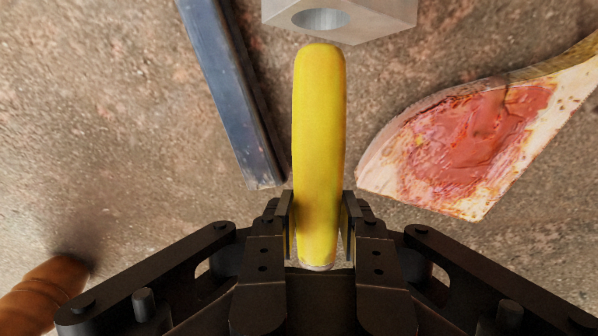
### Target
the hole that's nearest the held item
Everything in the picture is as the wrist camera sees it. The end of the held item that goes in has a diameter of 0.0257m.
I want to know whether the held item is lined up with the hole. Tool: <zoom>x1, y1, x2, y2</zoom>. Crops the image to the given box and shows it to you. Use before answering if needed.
<zoom>130, 0, 450, 320</zoom>
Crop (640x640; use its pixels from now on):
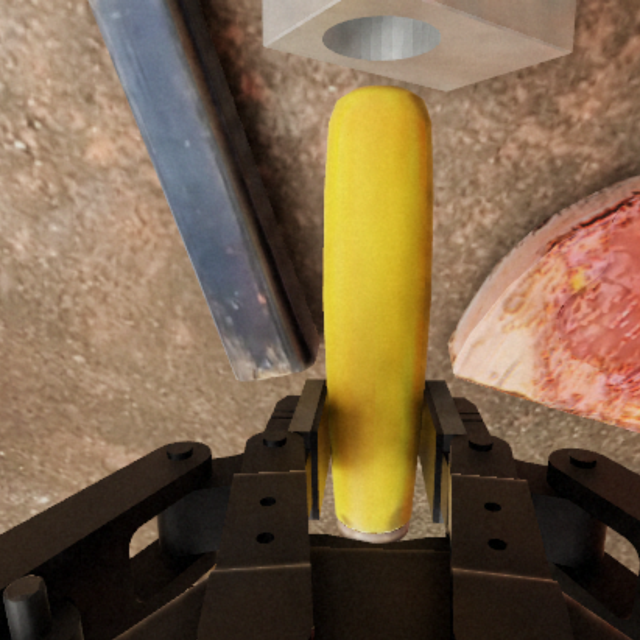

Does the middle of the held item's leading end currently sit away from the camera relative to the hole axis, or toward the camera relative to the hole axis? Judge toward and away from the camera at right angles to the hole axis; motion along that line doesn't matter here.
Toward

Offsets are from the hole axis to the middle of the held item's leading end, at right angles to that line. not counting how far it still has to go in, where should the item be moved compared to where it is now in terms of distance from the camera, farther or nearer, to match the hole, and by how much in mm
farther, 2.4 mm

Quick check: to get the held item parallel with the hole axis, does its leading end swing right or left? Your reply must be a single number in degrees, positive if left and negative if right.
0

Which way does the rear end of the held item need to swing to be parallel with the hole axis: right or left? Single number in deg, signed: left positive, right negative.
0

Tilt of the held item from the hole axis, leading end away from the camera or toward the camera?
Toward

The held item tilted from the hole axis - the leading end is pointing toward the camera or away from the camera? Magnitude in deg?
Toward, 3 degrees
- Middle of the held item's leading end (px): [380, 90]
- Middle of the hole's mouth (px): [381, 40]
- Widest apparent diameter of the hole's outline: 119 px
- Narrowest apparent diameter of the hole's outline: 45 px
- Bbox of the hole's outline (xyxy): [322, 15, 441, 60]
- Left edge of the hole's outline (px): [322, 41]
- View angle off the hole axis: 71 degrees
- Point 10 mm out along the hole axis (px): [380, 84]
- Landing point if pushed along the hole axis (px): [381, 36]
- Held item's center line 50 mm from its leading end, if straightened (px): [375, 298]
